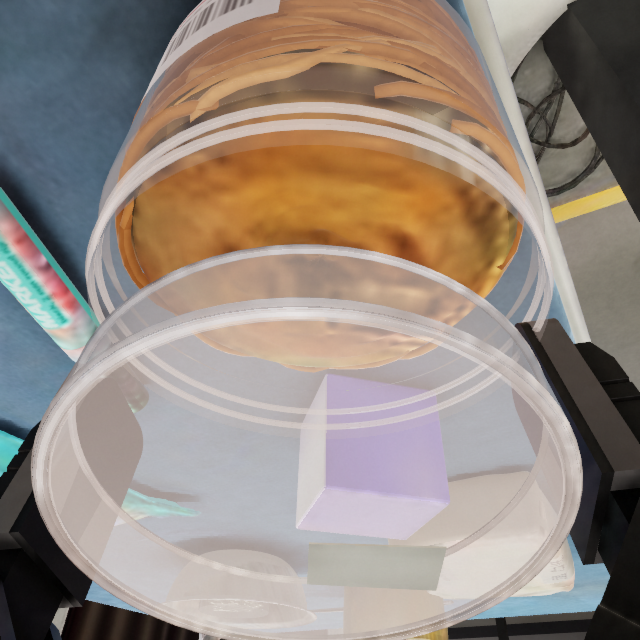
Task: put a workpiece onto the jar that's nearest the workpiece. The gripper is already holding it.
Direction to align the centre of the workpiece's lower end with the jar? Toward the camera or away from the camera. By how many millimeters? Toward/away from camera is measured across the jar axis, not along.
Toward, 13 mm
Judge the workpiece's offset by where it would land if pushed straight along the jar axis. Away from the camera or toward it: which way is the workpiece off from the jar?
away
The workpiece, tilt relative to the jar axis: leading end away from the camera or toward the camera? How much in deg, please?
Away, 16 degrees
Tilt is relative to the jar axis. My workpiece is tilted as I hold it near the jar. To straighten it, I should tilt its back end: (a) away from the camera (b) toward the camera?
a
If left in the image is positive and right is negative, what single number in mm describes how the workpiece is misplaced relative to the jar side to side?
+1 mm
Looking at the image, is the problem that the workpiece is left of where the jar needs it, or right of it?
It's left of it.
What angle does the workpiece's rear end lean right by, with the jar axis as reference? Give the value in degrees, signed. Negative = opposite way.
0
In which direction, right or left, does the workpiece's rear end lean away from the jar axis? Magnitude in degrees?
0 degrees
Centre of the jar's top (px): (318,327)
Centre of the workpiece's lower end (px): (309,454)
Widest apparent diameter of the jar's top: 470 px
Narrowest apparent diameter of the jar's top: 308 px
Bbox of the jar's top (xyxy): [84, 120, 552, 430]
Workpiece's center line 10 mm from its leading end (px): (307,502)
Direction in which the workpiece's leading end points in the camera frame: [0.01, -0.57, 0.82]
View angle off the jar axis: 52 degrees
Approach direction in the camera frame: [0.02, -0.78, 0.63]
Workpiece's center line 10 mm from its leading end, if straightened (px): (307,510)
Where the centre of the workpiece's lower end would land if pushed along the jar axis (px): (312,368)
